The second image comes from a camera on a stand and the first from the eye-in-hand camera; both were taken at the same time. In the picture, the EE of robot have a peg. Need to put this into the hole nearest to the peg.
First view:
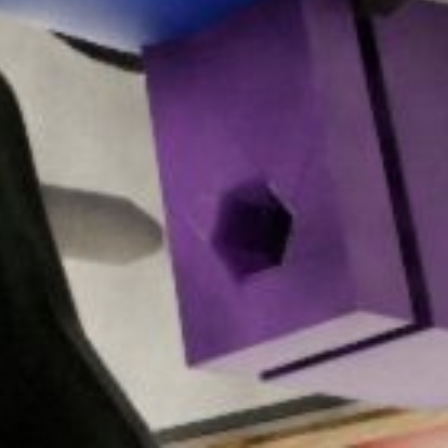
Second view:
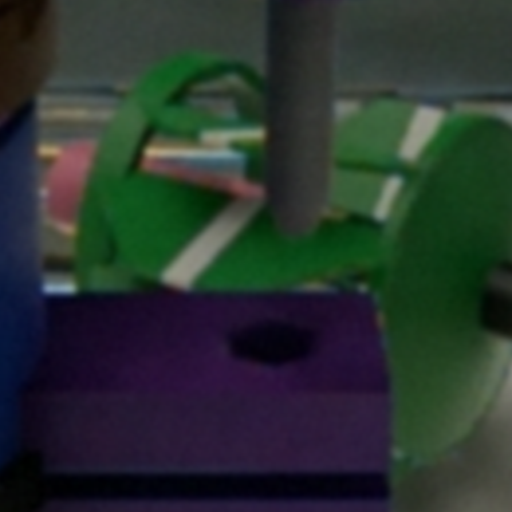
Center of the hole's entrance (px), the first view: x=250, y=229
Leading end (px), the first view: x=152, y=237
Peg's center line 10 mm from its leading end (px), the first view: x=64, y=223
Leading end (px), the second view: x=296, y=230
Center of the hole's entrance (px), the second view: x=270, y=339
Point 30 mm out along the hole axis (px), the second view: x=269, y=16
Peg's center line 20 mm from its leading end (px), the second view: x=302, y=15
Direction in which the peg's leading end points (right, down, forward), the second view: [0.00, 0.95, 0.31]
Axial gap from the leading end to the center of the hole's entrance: 11.1 mm
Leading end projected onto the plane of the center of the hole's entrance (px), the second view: x=296, y=347
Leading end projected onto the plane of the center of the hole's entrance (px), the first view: x=240, y=258

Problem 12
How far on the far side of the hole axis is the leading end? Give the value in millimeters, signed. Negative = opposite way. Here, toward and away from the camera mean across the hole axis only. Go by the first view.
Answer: 0.5

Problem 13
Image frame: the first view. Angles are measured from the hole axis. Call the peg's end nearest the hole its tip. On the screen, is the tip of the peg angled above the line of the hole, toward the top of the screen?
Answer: Yes

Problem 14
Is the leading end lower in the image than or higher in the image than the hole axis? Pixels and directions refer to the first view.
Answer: Lower

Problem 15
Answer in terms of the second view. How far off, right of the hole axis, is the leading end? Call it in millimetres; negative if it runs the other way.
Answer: 2.2

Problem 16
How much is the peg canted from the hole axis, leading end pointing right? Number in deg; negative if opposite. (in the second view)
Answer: -2

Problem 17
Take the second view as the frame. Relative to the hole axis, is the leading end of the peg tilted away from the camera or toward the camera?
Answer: Away

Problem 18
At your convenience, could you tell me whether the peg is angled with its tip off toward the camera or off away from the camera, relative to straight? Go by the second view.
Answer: Away
